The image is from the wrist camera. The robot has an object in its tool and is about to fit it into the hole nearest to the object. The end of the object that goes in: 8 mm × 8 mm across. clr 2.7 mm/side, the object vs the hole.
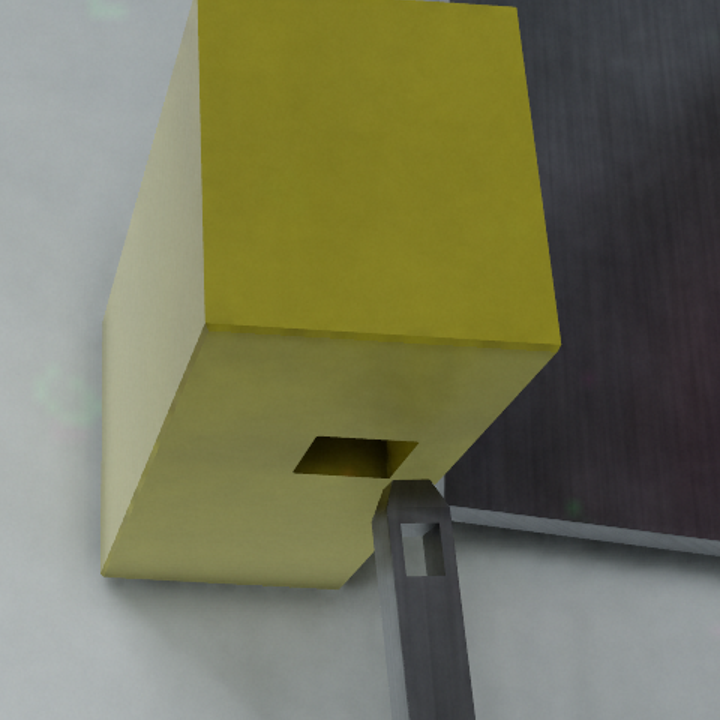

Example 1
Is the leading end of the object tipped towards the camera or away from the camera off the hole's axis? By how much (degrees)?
7 degrees towards

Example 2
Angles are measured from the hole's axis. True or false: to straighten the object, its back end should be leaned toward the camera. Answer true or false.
true

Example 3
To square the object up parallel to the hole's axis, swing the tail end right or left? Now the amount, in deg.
2 degrees left

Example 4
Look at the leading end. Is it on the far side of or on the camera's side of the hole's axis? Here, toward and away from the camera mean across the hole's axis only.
camera's side

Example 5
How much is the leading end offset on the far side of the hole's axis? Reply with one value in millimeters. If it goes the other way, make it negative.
-4.5
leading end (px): [406, 483]
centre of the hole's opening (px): [354, 458]
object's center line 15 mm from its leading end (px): [419, 601]
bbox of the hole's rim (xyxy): [291, 435, 420, 478]
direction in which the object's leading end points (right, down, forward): [-0.02, -0.95, 0.32]
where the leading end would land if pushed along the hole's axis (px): [403, 442]
